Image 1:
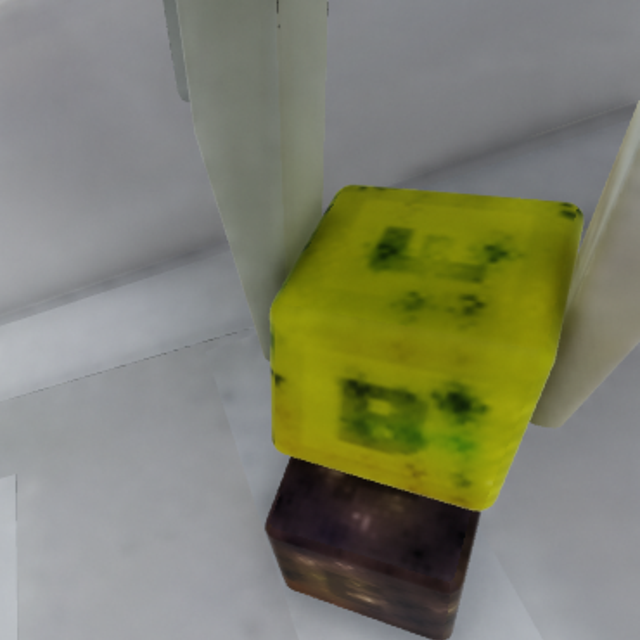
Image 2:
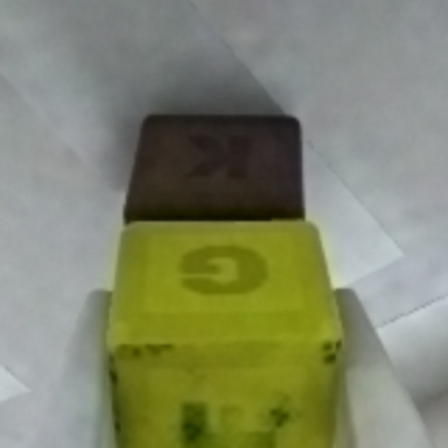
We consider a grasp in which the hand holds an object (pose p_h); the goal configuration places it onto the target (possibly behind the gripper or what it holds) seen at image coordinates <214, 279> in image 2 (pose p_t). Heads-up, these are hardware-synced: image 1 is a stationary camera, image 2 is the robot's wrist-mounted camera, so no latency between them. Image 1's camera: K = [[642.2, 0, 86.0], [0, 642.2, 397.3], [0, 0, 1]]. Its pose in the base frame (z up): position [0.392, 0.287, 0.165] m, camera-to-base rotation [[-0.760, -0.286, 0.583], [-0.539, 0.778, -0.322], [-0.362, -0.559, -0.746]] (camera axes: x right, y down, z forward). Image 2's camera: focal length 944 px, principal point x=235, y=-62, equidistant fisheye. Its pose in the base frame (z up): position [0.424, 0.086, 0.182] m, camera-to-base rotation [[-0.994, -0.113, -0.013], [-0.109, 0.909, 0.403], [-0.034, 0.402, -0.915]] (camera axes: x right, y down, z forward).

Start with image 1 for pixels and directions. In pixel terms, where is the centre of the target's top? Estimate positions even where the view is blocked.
x=377, y=476
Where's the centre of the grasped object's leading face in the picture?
x=397, y=412
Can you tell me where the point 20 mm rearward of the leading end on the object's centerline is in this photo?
x=412, y=333
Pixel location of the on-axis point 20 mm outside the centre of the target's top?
x=374, y=423
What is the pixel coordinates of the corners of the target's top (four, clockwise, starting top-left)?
x=315, y=389, x=497, y=423, x=457, y=588, x=262, y=527
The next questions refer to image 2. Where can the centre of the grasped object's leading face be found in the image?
x=219, y=296
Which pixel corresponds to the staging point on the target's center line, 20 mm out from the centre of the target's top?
x=209, y=350
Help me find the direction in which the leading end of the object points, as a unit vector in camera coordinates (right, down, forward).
[-0.04, -0.24, 0.97]
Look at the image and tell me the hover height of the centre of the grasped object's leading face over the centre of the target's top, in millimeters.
13
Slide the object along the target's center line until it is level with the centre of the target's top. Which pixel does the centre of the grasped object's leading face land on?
x=222, y=252
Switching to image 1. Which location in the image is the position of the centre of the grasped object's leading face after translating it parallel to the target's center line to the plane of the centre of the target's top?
x=397, y=446
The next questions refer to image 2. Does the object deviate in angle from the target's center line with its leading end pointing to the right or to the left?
Left
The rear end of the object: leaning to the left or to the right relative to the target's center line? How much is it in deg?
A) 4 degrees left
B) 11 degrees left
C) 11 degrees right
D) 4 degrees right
D
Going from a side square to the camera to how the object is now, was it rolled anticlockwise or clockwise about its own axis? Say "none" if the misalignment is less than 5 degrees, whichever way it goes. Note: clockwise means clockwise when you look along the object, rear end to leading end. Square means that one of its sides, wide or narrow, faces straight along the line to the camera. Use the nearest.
none
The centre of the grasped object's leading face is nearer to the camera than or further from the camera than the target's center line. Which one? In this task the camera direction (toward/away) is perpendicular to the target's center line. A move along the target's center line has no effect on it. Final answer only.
Nearer
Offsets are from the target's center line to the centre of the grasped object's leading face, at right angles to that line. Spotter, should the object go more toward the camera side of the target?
No
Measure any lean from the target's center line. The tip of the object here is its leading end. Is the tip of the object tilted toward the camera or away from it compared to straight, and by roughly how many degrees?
Away from the camera, 10°
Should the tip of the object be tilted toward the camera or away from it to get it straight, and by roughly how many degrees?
Toward the camera, 10°
